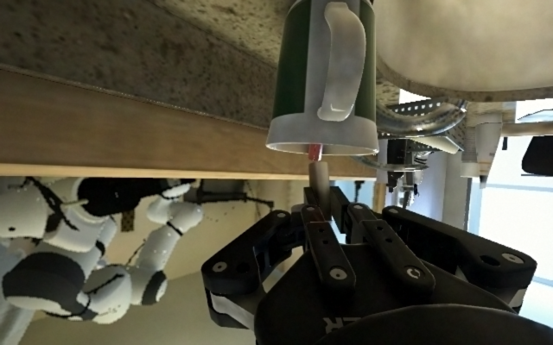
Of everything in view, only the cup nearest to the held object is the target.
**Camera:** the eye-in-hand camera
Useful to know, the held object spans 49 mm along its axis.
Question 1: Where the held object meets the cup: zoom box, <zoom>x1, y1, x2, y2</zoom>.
<zoom>250, 70, 420, 240</zoom>
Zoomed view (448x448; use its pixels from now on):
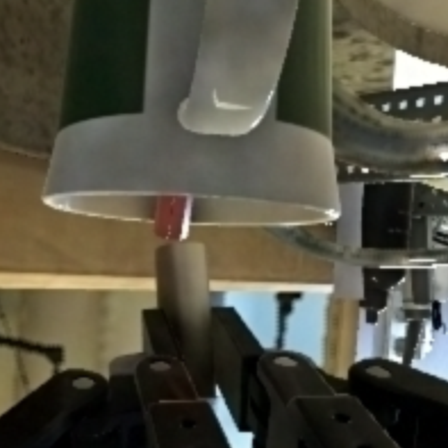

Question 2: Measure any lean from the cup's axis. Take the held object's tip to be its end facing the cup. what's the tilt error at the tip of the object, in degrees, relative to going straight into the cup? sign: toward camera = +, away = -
-10°

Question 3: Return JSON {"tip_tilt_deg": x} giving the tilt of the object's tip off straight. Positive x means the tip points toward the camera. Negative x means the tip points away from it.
{"tip_tilt_deg": -10}

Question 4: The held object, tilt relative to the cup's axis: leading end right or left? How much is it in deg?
8° left

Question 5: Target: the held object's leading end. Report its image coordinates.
[179, 246]

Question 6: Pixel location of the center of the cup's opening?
[182, 211]

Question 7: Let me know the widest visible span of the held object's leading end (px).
53

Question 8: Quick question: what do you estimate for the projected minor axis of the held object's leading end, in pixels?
11

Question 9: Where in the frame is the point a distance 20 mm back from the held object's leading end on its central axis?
[184, 307]

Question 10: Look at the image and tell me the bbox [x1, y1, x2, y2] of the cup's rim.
[50, 193, 329, 223]

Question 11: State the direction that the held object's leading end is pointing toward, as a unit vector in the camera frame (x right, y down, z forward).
[-0.04, -0.98, 0.17]

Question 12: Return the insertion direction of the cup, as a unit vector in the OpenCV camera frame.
[0.07, -1.00, -0.02]

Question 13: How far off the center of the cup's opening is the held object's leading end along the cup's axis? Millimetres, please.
11.4 mm

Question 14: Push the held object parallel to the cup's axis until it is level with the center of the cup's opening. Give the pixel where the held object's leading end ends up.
[182, 211]
